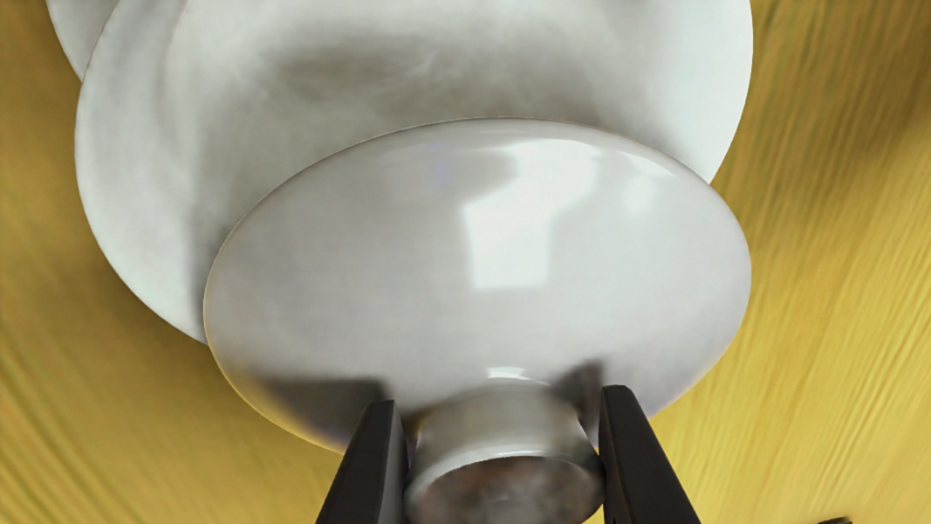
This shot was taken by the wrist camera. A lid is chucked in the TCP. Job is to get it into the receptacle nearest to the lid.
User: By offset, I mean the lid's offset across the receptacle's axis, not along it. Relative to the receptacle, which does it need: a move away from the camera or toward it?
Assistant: toward
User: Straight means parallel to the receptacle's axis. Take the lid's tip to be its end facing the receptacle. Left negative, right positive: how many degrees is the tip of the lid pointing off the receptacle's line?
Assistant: 13°
